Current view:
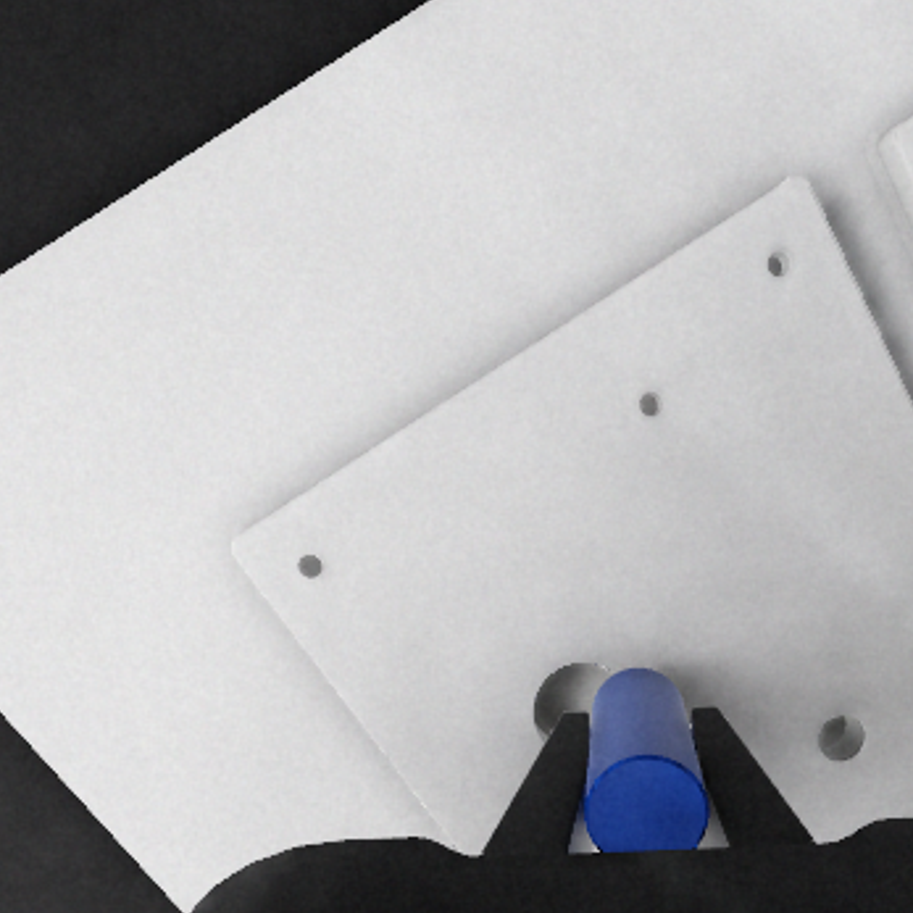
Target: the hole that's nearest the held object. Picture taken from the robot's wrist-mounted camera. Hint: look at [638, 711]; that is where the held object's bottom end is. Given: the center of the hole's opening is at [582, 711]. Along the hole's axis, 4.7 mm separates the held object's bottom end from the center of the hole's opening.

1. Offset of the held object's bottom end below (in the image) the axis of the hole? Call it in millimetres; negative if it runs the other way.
-1
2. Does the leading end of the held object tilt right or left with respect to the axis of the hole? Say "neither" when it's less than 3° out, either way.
right
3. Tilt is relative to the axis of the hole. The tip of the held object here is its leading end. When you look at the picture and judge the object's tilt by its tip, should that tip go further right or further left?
The tip should go further left.
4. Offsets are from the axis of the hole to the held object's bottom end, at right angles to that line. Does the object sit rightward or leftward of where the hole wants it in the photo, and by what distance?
Rightward, 9 mm
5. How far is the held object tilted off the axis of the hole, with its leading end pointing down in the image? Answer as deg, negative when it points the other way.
-1
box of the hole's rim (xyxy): [534, 663, 630, 757]
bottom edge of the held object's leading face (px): [638, 755]
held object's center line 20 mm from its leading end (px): [641, 746]
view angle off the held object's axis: 16°
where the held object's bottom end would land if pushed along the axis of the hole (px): [633, 705]
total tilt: 9°
